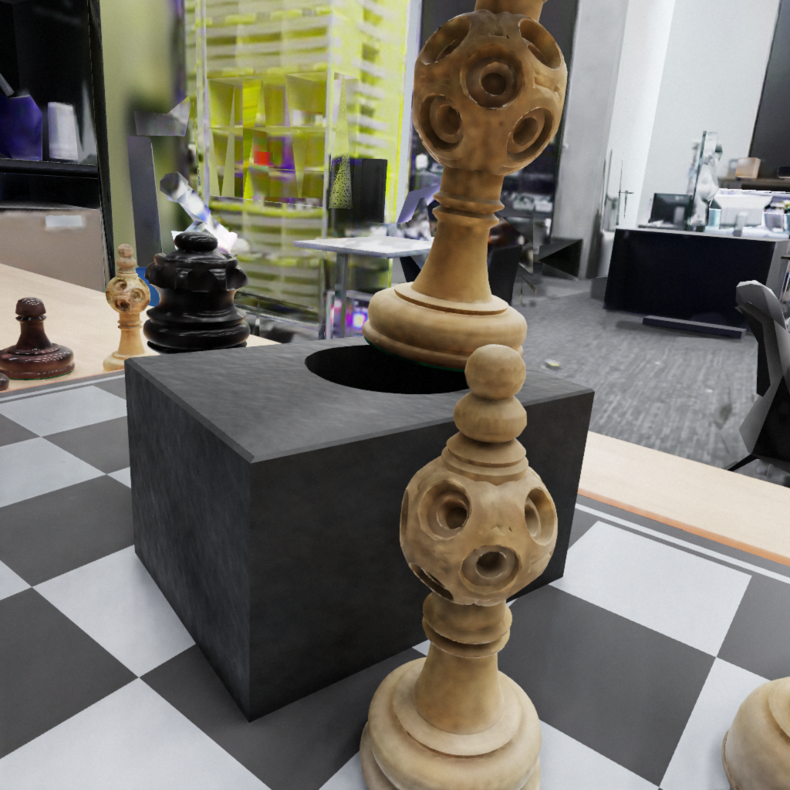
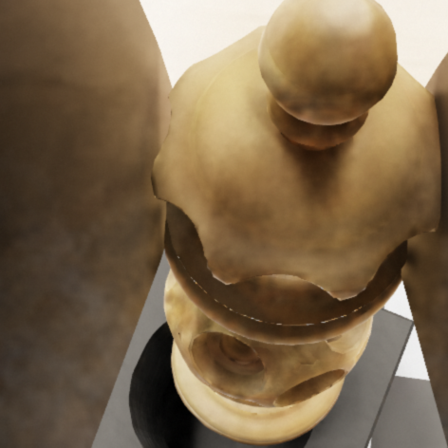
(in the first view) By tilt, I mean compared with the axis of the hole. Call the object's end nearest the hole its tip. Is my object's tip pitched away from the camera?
Yes.
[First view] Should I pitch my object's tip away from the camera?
No.
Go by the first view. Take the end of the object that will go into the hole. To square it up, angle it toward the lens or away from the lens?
Toward the lens
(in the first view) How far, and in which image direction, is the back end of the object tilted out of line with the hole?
5° to the right
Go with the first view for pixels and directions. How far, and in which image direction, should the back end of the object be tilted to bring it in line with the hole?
5° to the left
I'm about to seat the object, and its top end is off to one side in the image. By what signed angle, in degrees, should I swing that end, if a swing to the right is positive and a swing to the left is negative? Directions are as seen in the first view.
-5°
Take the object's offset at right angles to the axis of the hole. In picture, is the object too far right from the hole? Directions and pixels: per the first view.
Yes
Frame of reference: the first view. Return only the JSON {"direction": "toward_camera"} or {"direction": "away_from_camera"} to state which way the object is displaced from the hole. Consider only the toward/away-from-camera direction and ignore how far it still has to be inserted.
{"direction": "away_from_camera"}
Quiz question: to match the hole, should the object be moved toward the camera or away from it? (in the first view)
Toward it
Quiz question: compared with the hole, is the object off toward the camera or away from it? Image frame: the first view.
Away from it
